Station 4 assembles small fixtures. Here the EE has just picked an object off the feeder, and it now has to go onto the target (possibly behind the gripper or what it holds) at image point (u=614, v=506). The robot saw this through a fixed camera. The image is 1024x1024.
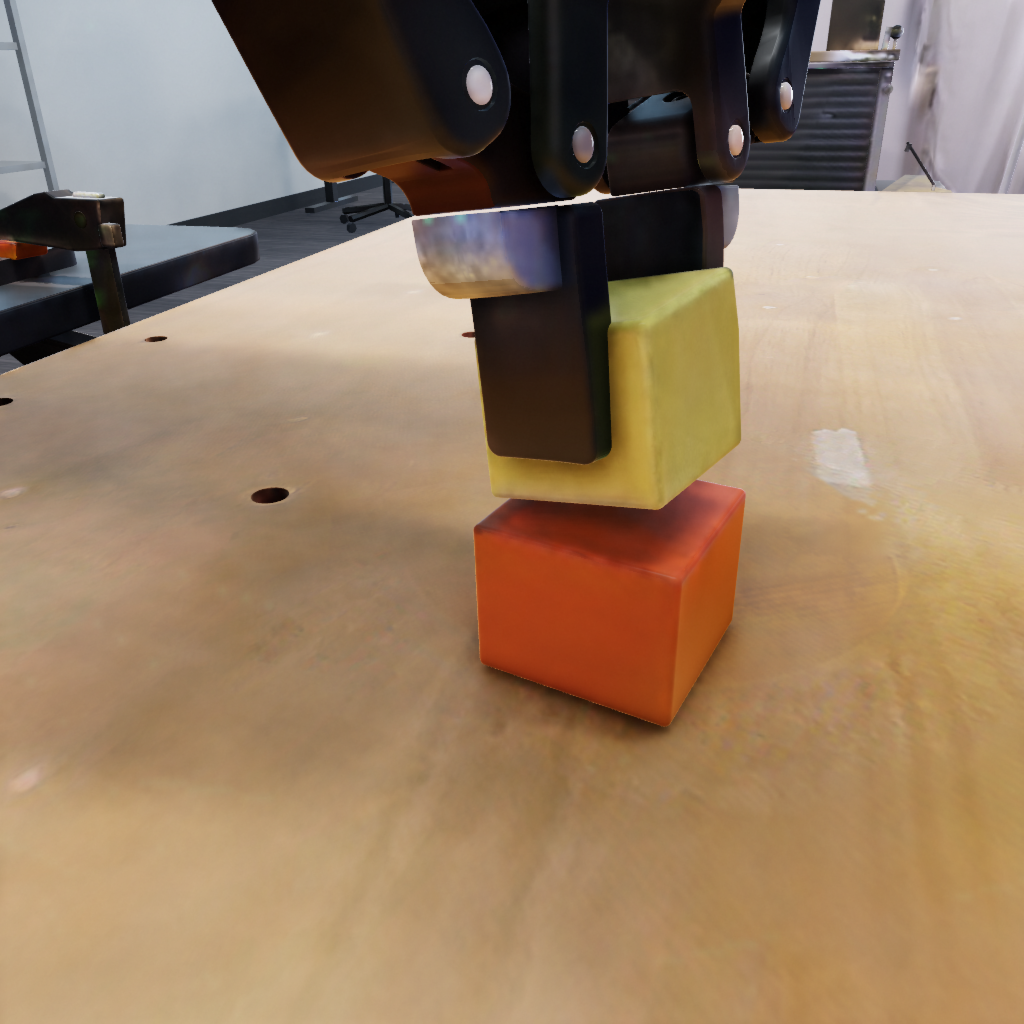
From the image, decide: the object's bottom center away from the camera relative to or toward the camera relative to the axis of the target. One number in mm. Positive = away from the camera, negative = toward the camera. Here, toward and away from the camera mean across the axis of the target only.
0.4
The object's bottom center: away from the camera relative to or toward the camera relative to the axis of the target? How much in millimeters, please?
Away, 0.4 mm
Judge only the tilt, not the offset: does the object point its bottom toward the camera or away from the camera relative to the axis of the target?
Toward
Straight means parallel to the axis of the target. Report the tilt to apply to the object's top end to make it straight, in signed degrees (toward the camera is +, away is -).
+4°
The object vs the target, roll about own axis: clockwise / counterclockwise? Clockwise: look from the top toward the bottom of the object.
Clockwise
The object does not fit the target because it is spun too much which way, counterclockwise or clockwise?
clockwise
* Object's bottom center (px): (618, 471)
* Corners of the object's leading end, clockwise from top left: (490, 499), (585, 440), (747, 443), (661, 512)
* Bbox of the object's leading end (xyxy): [490, 440, 747, 512]
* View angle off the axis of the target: 64°
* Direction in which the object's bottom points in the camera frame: [0.21, 0.91, 0.35]
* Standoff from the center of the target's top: 6.4 mm
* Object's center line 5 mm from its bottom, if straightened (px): (619, 444)
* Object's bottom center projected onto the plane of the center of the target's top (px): (616, 505)
